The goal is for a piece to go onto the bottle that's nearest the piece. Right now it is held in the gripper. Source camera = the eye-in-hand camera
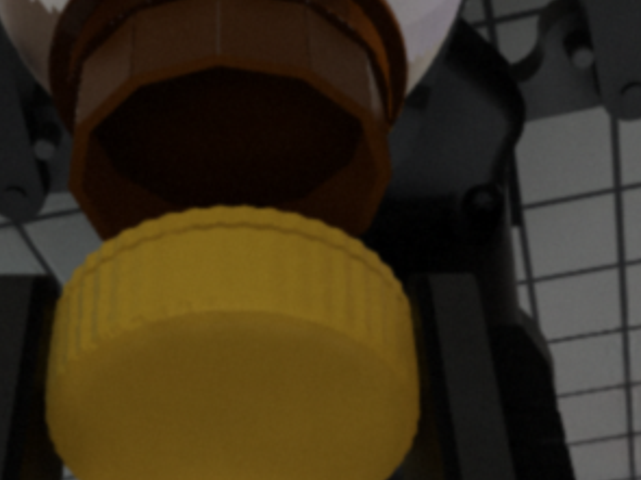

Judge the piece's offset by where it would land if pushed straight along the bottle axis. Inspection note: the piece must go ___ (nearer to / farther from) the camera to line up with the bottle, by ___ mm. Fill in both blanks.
Nearer to, 15.9 mm
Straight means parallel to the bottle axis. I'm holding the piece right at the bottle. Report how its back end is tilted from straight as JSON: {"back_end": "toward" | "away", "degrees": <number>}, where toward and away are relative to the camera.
{"back_end": "toward", "degrees": 6}
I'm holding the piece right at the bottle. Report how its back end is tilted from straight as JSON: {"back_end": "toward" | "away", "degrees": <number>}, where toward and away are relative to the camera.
{"back_end": "toward", "degrees": 6}
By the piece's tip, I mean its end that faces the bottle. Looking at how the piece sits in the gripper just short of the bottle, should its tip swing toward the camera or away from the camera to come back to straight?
Its tip should swing 6° toward the camera.
